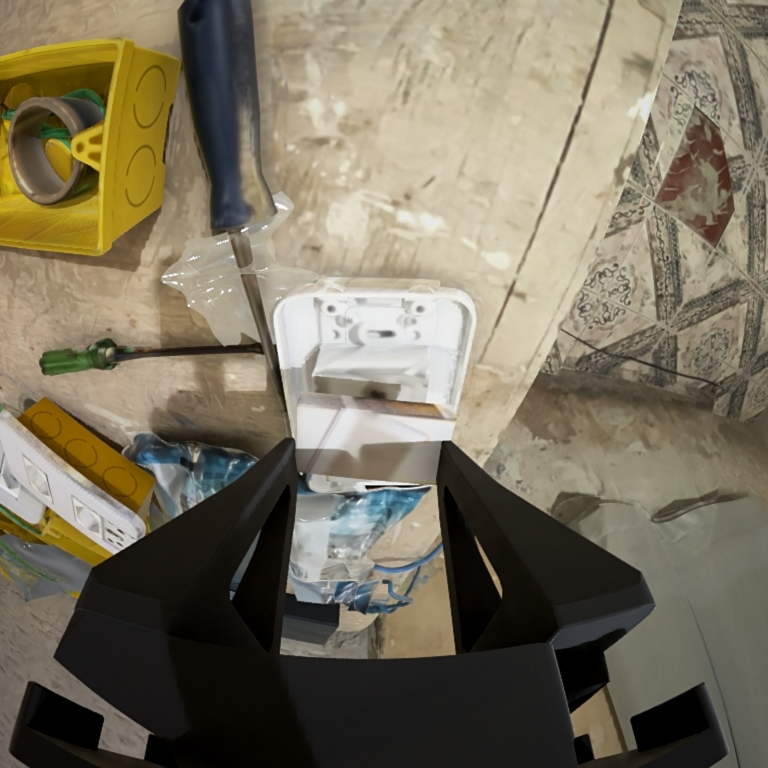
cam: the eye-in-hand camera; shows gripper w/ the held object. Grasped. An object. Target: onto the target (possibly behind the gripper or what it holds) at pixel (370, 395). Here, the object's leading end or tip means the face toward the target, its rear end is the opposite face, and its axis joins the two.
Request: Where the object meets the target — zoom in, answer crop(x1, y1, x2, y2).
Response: crop(240, 270, 490, 520)
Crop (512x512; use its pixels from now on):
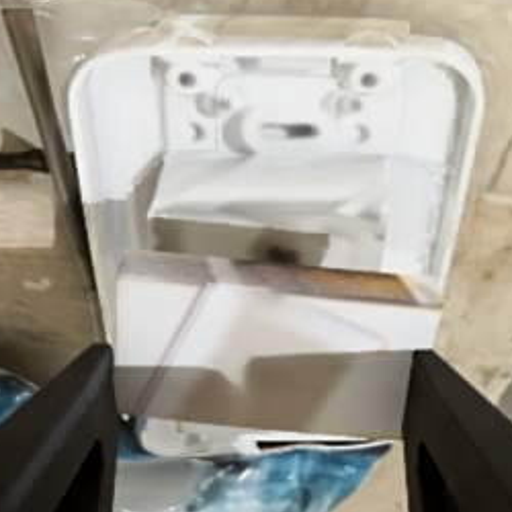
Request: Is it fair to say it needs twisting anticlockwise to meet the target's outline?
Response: Yes
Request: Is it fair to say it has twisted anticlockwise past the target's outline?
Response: No
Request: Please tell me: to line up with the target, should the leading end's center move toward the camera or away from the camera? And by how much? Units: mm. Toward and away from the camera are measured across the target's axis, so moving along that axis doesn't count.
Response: 12.1 mm away
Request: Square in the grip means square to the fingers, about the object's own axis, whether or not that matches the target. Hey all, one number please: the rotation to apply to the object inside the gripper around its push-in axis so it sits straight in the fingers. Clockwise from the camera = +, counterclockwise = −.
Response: -6.3°
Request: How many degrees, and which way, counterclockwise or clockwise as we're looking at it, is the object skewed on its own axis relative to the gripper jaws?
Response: 6.3 degrees clockwise
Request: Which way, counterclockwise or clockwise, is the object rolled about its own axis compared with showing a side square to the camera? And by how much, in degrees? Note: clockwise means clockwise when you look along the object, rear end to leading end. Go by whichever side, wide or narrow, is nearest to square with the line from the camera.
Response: 7.3° clockwise
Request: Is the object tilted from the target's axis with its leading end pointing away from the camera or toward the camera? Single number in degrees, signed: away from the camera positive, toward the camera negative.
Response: 13.0
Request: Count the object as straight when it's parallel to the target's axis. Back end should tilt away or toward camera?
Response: away
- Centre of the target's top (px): (266, 257)
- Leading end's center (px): (269, 340)
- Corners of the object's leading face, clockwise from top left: (121, 245), (434, 276), (397, 420), (118, 396)
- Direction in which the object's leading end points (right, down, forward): [-0.04, -0.44, 0.90]
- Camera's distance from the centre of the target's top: 15.3 cm
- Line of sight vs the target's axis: 40.9°
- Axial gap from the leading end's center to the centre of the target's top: 33.6 mm
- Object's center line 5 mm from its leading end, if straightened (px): (269, 365)
